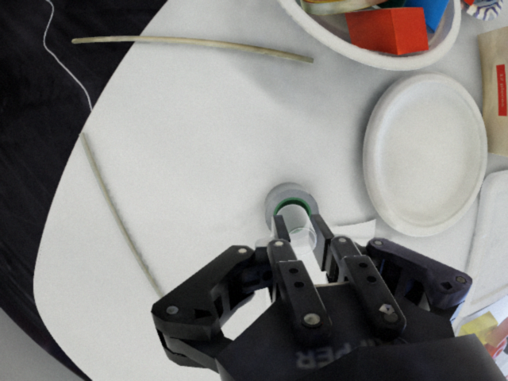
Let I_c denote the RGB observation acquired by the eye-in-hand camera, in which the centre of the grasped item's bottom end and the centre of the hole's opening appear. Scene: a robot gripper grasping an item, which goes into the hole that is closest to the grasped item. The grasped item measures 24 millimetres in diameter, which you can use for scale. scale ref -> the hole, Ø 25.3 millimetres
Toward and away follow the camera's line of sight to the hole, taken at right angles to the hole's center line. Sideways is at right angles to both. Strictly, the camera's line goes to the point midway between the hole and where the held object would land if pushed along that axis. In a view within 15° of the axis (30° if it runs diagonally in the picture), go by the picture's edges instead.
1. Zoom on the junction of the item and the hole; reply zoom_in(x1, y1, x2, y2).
zoom_in(230, 150, 330, 250)
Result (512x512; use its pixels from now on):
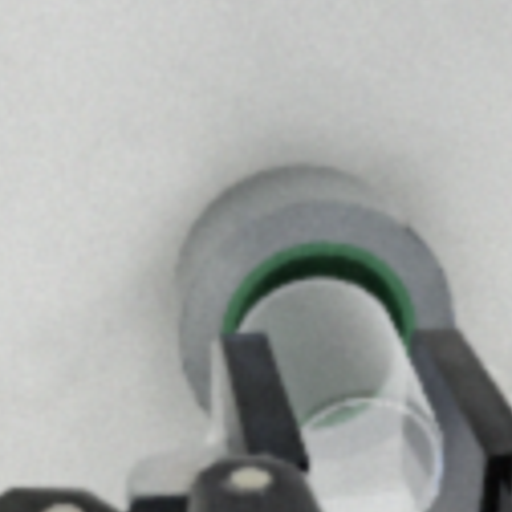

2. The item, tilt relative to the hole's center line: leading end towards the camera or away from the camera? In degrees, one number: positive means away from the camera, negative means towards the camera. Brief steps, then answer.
Leading end at [315, 358]
30 mm back along its center line: [355, 455]
If it were straight, that would be at [348, 446]
The difference has a component of 11.7 px away from the camera
At about 7.36 px/mm, that's 11.7 / 7.36 = 1.6 mm
Its rear end leans asin(1.6 / 30) = 3° that way, so its leading end points towards the camera
Answer: -3

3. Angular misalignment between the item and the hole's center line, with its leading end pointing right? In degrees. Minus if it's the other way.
-1

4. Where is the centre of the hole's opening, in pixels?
[319, 337]

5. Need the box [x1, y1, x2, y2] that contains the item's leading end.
[230, 278, 397, 434]

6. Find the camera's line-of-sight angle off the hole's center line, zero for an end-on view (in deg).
22

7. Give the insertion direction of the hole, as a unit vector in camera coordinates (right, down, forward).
[0.00, -0.25, 0.97]

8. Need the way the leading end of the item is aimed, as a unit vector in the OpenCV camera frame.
[-0.03, -0.29, 0.96]

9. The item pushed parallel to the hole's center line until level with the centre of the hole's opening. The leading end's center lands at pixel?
[308, 340]
